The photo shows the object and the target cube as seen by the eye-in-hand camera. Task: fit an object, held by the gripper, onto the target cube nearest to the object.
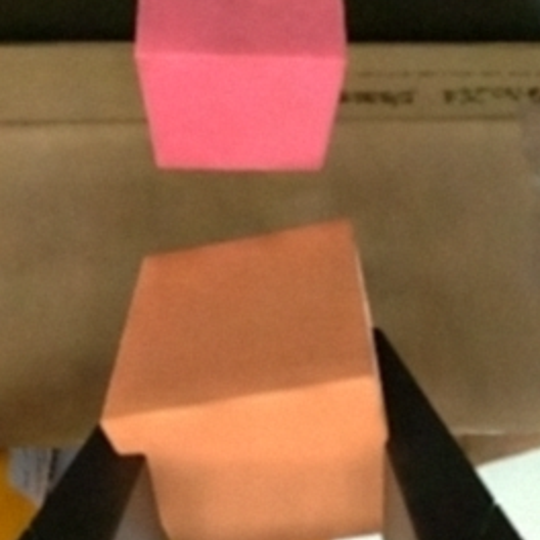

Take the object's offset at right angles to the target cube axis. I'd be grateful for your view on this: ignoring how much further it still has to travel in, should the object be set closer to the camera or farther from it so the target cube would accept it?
closer
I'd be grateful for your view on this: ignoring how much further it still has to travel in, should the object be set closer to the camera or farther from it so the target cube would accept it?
closer
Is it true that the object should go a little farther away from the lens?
No
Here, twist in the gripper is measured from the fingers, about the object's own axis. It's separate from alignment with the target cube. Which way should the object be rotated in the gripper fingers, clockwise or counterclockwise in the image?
Clockwise
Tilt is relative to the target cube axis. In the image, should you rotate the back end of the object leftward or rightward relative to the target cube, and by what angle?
Rightward, 1.7°
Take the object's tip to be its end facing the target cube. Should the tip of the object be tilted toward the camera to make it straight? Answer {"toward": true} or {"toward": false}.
{"toward": true}
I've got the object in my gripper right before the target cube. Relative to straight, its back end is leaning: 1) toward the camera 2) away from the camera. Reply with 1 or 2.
1
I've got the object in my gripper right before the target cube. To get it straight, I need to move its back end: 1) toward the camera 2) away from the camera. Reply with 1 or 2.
2
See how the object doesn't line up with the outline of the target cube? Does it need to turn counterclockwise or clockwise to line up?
clockwise
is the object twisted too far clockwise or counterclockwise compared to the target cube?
counterclockwise
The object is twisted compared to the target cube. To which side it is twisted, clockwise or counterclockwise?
Counterclockwise
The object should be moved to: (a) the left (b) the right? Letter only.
a
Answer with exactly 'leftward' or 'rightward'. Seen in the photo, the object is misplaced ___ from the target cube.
rightward
